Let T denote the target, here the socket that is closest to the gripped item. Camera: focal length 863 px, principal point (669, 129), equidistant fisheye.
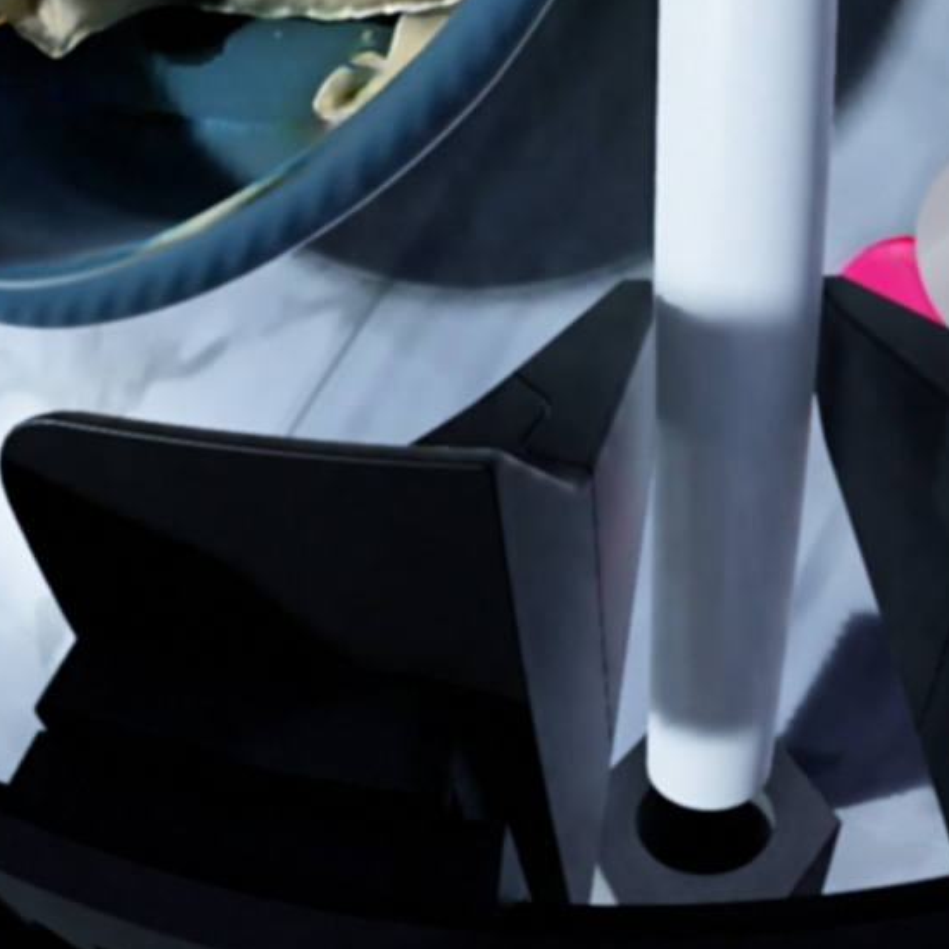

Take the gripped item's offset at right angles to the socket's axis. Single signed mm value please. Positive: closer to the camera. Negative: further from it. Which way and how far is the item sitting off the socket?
-6.0

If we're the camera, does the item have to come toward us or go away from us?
toward us

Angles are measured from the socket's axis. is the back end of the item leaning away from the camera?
yes

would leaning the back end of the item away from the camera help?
no
